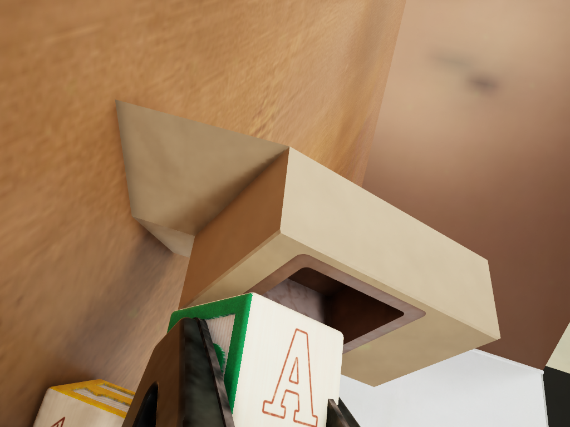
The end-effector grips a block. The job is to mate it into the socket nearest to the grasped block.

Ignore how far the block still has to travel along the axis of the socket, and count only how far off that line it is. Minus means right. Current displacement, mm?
14.6 mm

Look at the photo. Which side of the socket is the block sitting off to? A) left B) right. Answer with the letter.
A

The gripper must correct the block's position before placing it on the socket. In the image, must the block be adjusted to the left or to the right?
To the right

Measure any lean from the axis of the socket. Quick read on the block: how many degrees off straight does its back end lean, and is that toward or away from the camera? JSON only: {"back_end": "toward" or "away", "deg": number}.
{"back_end": "away", "deg": 10}

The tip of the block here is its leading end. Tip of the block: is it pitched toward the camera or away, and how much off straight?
Toward, 10°

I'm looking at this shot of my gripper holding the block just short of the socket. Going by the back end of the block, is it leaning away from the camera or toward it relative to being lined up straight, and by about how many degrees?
Away from the camera, 10°

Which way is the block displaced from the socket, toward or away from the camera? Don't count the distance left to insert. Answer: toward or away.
toward

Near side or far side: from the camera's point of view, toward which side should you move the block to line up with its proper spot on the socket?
Far side

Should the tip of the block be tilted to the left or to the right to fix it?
The tip should be tilted to the left.
